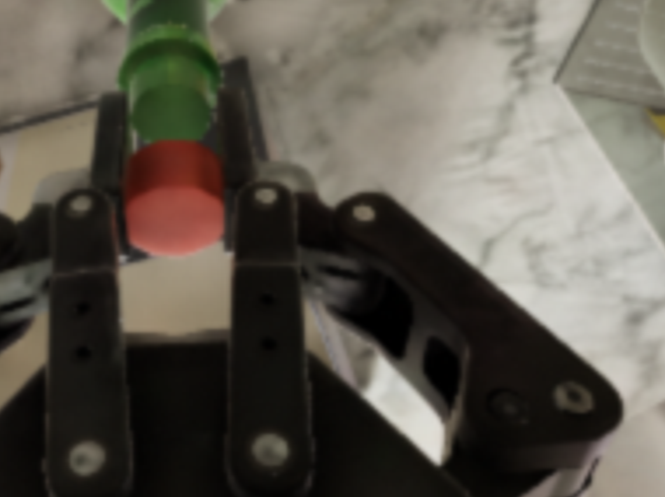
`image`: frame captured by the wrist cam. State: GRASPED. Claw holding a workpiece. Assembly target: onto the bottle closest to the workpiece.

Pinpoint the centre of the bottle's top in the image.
[171, 117]
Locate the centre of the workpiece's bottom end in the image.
[174, 176]
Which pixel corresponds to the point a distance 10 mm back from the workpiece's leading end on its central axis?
[175, 207]
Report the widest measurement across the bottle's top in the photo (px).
80 px
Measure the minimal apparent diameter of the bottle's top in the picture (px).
65 px
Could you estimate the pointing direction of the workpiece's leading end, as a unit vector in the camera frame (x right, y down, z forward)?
[-0.04, -0.64, 0.77]
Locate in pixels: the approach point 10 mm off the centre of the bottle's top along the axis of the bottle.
[171, 142]
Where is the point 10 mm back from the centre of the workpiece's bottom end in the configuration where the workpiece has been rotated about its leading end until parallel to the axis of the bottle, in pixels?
[174, 206]
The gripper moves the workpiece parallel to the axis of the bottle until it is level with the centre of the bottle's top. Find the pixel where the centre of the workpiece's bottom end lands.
[172, 119]
